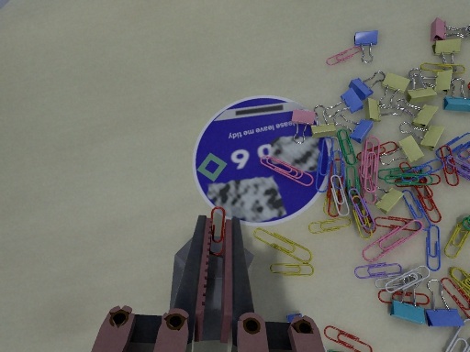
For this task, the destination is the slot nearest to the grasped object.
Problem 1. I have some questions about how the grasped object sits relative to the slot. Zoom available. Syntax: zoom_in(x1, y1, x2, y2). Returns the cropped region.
zoom_in(170, 190, 270, 290)
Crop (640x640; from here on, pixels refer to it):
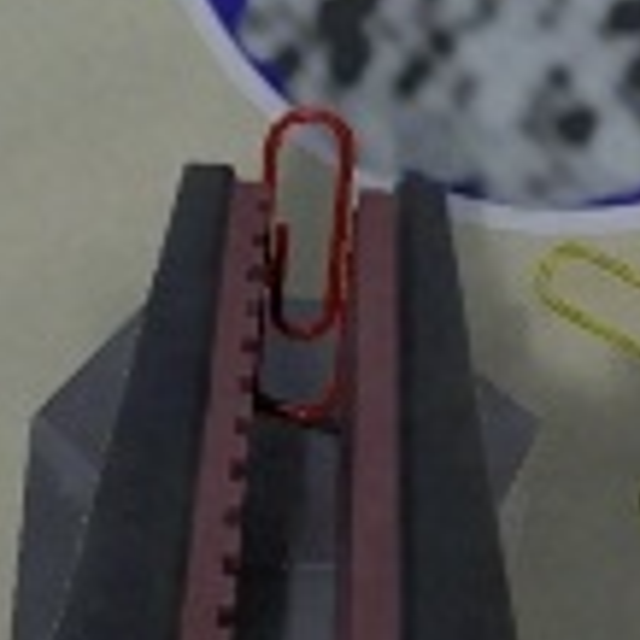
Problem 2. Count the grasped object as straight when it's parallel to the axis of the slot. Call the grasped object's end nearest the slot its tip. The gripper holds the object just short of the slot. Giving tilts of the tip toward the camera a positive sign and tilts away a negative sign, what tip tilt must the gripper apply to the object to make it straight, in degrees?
+8°
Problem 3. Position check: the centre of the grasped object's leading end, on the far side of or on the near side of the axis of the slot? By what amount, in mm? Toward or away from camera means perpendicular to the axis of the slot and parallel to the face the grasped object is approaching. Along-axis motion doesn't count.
Near side, 5.9 mm
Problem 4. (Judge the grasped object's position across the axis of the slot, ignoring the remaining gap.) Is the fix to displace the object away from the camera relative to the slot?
Yes
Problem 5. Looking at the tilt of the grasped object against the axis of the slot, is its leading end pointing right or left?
Right
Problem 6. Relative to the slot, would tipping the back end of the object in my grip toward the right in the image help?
Yes
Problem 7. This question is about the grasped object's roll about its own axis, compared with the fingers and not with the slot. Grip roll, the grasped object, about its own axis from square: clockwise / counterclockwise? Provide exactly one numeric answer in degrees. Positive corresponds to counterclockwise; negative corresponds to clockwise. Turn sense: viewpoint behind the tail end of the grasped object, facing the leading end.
2
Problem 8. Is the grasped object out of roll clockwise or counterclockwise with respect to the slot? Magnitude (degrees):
Counterclockwise, 23 degrees
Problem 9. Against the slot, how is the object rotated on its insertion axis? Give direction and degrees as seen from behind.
Anticlockwise 23°
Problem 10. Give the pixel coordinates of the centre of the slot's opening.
(295, 414)
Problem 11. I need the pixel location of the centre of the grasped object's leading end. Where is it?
(293, 419)
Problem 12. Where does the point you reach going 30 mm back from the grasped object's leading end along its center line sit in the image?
(318, 145)
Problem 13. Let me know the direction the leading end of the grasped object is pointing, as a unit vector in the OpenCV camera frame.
[-0.10, 0.88, 0.46]
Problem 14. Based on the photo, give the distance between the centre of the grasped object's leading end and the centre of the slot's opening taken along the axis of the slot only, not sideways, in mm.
3.5 mm
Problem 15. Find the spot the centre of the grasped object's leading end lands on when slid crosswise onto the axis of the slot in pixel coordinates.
(300, 382)
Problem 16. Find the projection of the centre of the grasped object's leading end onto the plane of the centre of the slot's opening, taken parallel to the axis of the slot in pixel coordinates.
(288, 452)
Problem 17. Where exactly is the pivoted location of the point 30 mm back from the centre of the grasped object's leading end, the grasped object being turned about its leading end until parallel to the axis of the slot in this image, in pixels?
(338, 121)
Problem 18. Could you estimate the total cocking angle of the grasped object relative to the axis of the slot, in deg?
9 degrees
